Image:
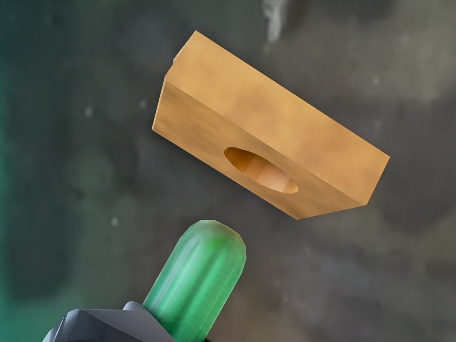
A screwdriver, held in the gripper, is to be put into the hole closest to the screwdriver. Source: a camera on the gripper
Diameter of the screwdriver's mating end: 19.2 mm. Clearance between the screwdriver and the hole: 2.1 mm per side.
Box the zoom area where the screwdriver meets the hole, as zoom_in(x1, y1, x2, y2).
zoom_in(100, 82, 360, 342)
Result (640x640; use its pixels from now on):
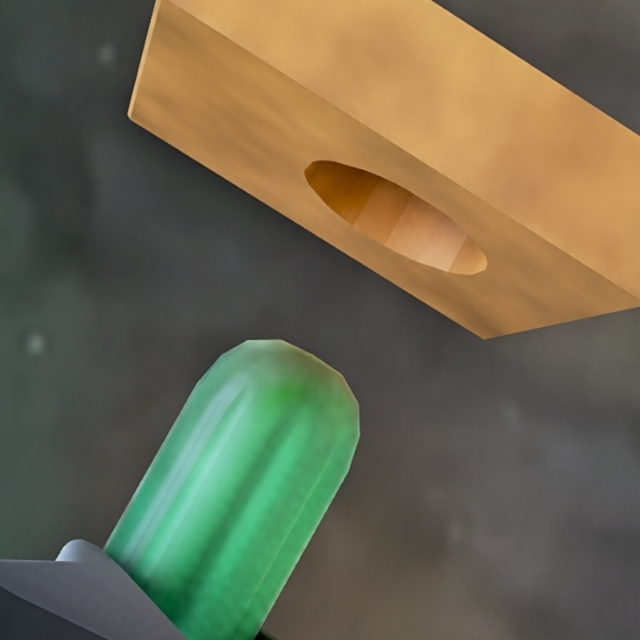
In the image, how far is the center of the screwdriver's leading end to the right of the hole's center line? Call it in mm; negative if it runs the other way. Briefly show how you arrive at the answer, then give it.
Leading end at (312, 354), hole at (394, 219)
Gap along the axis ≈ 18.4 mm
Pushed straight in, it lands at (390, 217)
Its miss has a component of 3.8 px to the left
Scale that way ≈ 8.64 px/mm
Offset = 3.8 / 8.64 = 0.4 mm
Final answer: -0.4
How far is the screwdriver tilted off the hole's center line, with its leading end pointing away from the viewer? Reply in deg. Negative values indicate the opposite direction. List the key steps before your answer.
If it were straight, the screwdriver would be seen about 81° from end-on
It's seen about 93° from end-on
Its back end leans 93 - 81 = 12° away from the viewer, so its leading end points toward the viewer
Final answer: -12
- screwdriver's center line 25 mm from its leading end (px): (201, 551)
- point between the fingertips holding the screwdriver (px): (139, 630)
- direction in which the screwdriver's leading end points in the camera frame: [0.49, -0.87, 0.04]
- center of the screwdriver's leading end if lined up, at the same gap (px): (316, 356)
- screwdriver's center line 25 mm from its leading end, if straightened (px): (197, 556)
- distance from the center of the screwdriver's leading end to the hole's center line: 0.5 mm
